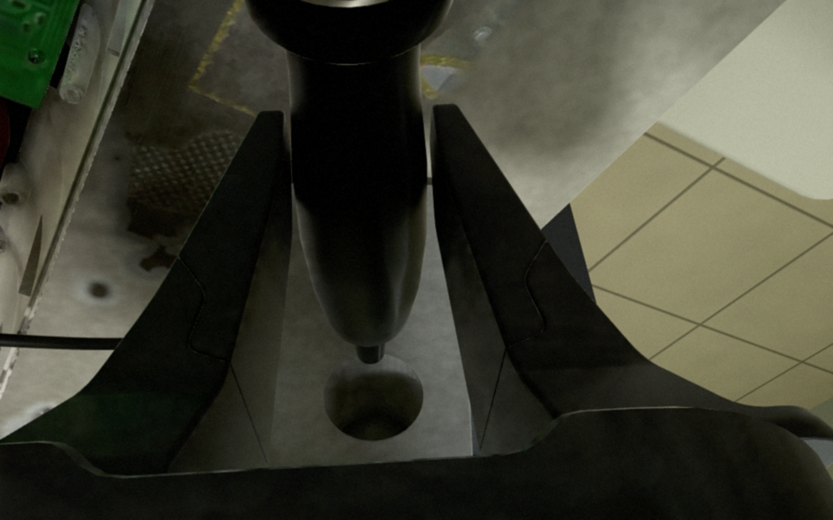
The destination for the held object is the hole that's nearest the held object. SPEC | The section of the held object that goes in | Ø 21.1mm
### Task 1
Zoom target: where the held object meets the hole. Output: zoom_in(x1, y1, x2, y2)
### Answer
zoom_in(100, 40, 580, 520)
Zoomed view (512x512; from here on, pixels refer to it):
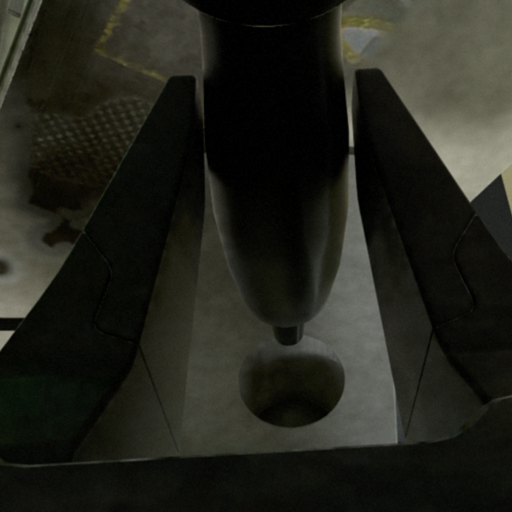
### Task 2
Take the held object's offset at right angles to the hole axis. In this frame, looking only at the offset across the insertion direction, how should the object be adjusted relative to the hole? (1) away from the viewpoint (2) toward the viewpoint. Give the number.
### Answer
2
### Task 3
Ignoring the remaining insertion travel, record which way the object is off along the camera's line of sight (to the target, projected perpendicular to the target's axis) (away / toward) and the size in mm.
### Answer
Away, 2 mm
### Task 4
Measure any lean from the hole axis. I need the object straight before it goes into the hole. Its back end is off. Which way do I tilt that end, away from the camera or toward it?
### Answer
Away from the camera.
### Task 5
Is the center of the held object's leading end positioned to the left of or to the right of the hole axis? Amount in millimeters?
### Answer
0 mm
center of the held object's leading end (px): [288, 331]
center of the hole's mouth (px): [291, 379]
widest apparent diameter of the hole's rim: 107 px
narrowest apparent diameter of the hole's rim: 93 px
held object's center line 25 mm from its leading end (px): [286, 287]
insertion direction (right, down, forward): [-0.02, 0.63, 0.78]
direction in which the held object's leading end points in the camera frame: [-0.03, 0.47, 0.88]
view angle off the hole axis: 30°
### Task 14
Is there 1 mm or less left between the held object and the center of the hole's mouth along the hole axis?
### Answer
no
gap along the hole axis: 19 mm
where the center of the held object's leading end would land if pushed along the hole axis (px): [290, 371]
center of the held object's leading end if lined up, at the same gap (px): [290, 339]
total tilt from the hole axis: 11°
